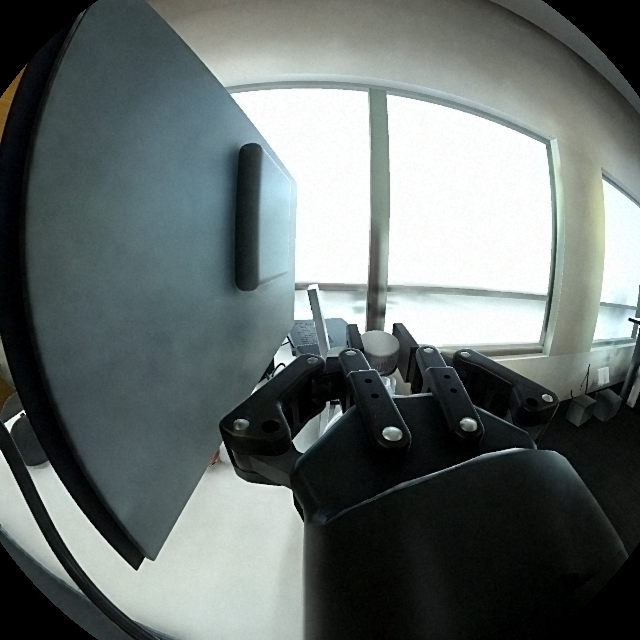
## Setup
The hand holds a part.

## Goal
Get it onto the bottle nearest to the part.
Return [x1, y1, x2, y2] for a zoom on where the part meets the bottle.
[330, 310, 430, 410]
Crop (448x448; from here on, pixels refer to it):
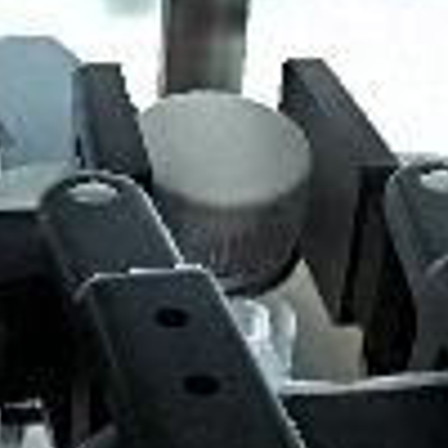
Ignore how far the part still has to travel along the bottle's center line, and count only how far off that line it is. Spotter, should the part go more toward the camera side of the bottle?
Yes
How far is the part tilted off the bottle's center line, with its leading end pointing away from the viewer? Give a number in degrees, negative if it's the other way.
18
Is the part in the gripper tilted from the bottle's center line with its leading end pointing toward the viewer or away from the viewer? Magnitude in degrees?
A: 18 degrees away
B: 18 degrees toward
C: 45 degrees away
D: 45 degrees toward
A
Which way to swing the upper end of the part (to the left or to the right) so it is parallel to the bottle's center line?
Left
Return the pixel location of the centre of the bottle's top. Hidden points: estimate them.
x=197, y=316
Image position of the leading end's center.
x=205, y=237
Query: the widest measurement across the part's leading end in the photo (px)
196 px
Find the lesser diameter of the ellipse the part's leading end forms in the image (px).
128 px
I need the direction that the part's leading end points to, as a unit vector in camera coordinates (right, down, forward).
[0.01, 0.85, 0.53]
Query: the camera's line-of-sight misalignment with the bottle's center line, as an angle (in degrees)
64 degrees
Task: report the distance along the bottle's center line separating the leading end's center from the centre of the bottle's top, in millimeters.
9.9 mm
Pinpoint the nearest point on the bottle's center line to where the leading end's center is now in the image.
x=203, y=251
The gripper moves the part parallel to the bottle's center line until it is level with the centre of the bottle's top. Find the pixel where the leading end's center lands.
x=199, y=300
